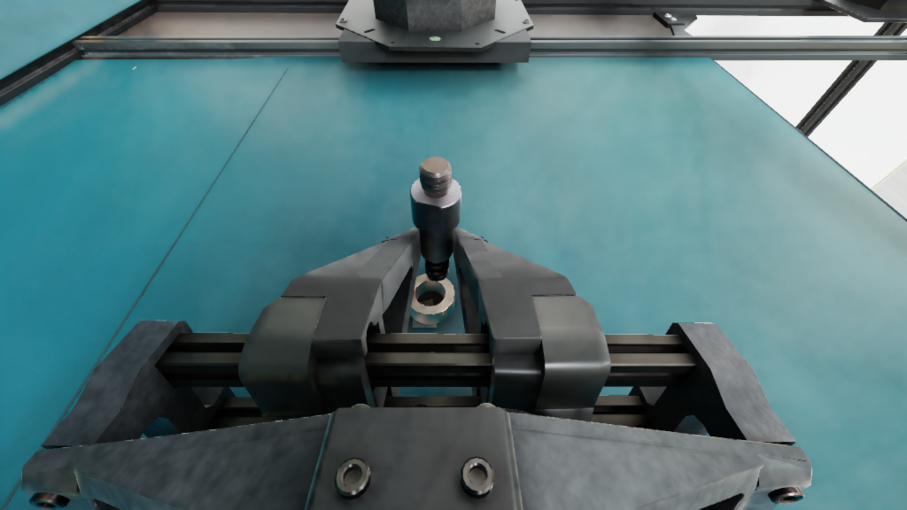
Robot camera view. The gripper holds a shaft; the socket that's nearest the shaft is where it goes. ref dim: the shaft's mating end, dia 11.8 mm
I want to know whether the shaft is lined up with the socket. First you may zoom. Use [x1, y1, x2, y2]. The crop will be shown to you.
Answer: [380, 200, 500, 320]
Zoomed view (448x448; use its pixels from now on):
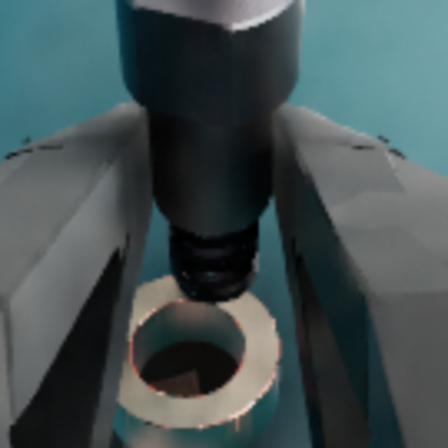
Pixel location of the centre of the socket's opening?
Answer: (187, 347)
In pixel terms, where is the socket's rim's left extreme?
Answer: (130, 351)
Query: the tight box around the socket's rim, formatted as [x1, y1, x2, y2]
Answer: [130, 301, 244, 397]
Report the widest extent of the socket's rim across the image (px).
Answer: 114 px
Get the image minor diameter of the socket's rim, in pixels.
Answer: 95 px
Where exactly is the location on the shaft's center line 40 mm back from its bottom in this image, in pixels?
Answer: (211, 67)
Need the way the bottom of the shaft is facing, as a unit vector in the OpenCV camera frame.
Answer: [-0.03, 0.62, 0.78]
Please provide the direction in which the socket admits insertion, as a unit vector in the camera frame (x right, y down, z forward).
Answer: [-0.01, 0.63, 0.77]
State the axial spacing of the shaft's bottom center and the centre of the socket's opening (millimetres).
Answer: 5.5 mm
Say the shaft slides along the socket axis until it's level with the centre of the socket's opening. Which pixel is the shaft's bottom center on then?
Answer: (216, 298)
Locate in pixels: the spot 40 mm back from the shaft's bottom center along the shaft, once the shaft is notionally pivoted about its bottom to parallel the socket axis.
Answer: (205, 64)
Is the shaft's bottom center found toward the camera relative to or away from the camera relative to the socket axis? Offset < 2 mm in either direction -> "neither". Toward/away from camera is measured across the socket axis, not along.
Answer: Away
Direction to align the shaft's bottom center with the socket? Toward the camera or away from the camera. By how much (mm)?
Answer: Toward, 7.9 mm
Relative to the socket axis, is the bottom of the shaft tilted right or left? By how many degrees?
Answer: Left, 1°
